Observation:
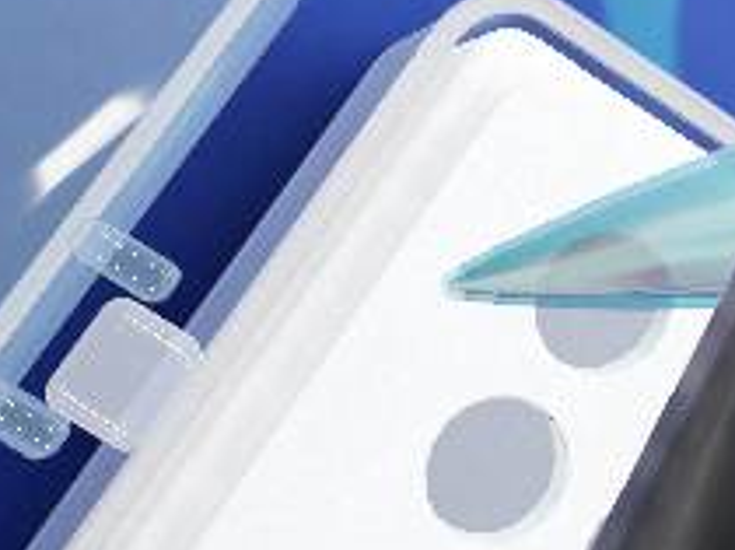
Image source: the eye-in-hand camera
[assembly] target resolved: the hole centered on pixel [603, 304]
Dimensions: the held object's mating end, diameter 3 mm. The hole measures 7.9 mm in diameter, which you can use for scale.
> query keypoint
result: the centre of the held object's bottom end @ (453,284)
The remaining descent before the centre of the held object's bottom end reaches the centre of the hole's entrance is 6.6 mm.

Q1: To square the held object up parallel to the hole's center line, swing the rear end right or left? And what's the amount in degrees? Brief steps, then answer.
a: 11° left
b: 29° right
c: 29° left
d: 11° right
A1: Leading end at (453,284)
30 mm back along its center line: (673,240)
If it were straight, that would be at (543,335)
The difference has a component of 129.7 px right
At about 23.35 px/mm, that's 129.7 / 23.35 = 5.6 mm
Its rear end leans asin(5.6 / 30) = 11° that way, so its leading end points left
Final answer: a
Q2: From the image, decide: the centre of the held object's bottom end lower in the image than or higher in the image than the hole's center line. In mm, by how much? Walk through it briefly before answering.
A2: Leading end at (453,284), hole at (603,304)
Gap along the axis ≈ 6.6 mm
Pushed straight in, it lands at (438,276)
Its miss has a component of 32.4 px toward the top of the picture
Scale that way ≈ 18.19 px/mm
Offset = 32.4 / 18.19 = 1.8 mm
Final answer: 1.8 mm higher
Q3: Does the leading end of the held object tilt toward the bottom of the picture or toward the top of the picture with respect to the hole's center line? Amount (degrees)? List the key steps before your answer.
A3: Leading end at (453,284)
30 mm back along its center line: (673,240)
If it were straight, that would be at (543,335)
The difference has a component of 90.6 px toward the top of the picture
At about 24.33 px/mm, that's 90.6 / 24.33 = 3.7 mm
Its rear end leans asin(3.7 / 30) = 7° that way, so its leading end points toward the bottom of the picture
Final answer: 7° down
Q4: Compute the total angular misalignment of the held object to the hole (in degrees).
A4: 13
